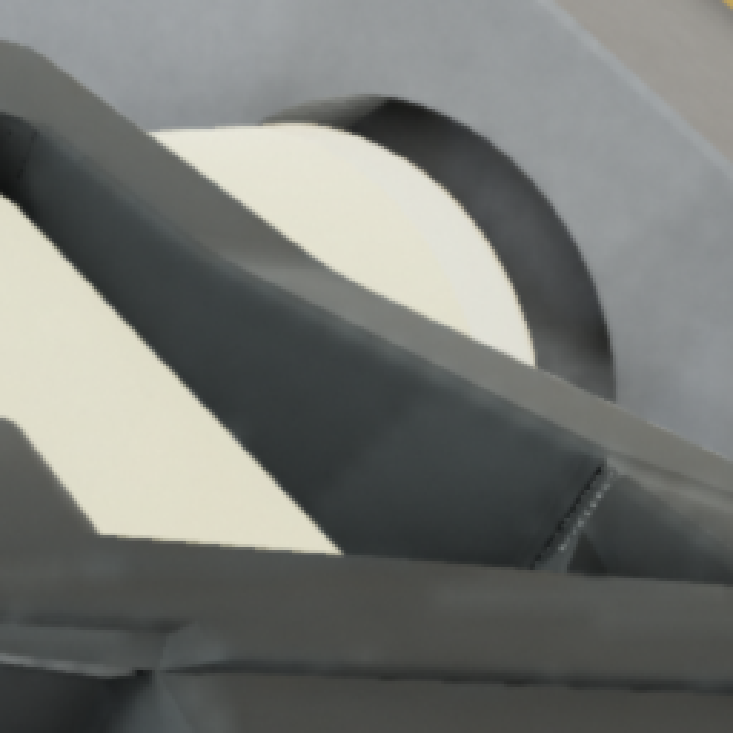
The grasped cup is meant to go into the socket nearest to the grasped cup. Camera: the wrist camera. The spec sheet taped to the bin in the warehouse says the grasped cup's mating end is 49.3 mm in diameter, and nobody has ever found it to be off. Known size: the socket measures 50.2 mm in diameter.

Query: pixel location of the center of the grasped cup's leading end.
(328, 381)
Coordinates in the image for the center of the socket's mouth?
(365, 369)
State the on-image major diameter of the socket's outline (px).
553 px
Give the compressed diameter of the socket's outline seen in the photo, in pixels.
442 px
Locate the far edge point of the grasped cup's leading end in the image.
(159, 434)
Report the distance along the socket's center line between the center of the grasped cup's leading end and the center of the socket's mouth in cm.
0.22 cm
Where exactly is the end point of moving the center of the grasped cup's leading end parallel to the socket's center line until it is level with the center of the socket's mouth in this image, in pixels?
(342, 377)
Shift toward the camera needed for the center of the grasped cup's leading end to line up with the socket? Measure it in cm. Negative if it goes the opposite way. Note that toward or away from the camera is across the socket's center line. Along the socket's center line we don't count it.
0.28
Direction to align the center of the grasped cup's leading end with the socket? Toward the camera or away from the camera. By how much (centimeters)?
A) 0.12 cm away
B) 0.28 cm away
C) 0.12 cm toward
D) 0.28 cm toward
D
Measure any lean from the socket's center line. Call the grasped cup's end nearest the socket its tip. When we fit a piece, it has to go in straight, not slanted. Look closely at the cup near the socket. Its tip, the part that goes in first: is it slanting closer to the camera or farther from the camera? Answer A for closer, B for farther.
A
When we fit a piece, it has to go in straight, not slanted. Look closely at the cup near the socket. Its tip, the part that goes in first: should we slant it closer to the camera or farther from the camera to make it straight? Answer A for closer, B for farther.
B
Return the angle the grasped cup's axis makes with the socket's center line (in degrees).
3°
